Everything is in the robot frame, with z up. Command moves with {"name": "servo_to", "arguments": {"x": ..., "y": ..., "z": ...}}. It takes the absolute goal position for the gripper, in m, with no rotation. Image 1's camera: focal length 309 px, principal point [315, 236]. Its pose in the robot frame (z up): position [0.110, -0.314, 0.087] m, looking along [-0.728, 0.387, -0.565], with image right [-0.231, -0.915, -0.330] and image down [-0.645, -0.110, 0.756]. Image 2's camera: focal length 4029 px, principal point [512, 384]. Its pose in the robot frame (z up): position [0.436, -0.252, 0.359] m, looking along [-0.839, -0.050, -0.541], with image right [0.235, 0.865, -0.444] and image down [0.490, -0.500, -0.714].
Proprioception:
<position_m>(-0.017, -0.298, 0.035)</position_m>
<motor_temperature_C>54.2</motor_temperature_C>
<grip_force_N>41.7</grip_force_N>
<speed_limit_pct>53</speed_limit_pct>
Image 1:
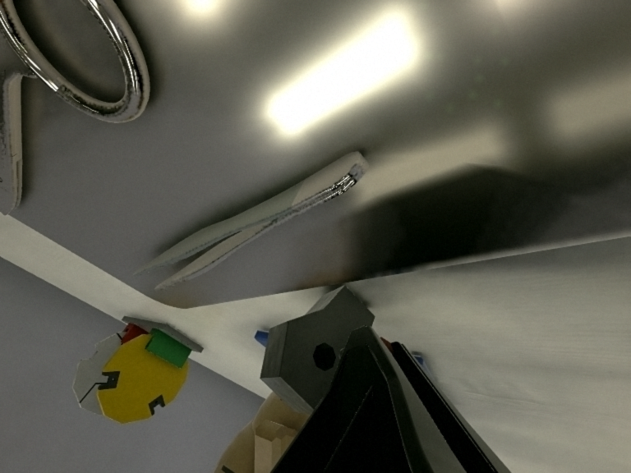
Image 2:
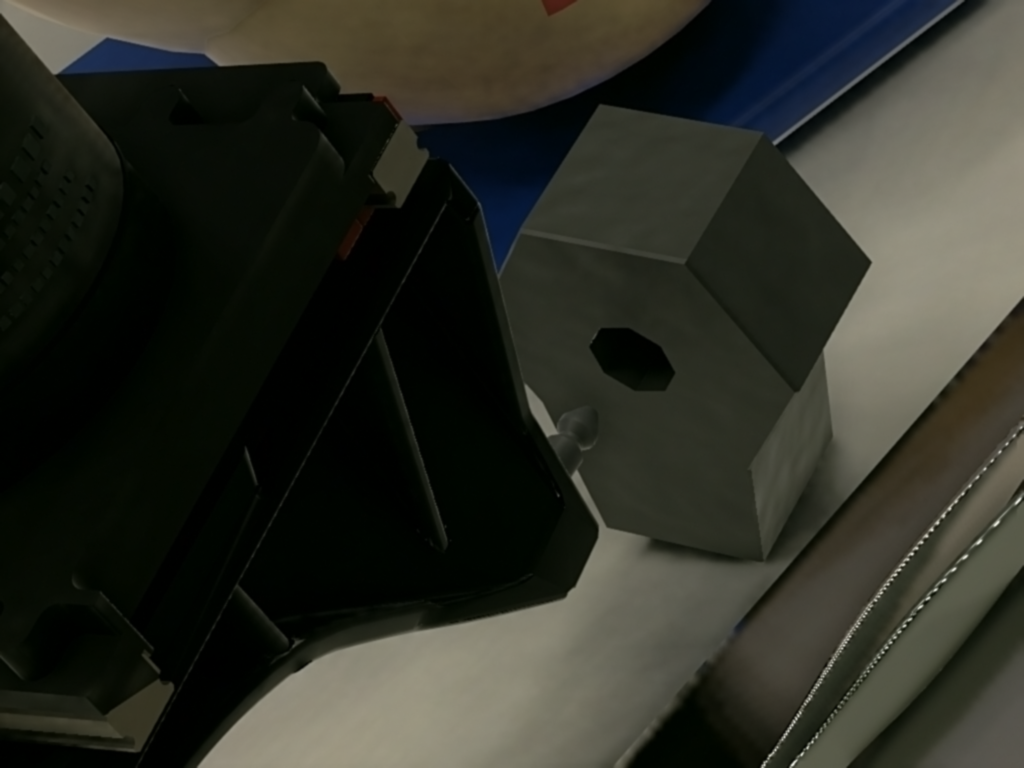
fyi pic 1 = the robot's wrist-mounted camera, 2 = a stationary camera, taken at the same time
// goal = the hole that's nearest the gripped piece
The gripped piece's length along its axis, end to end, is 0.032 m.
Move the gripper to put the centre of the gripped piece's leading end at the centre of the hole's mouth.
{"name": "servo_to", "arguments": {"x": -0.021, "y": -0.289, "z": 0.036}}
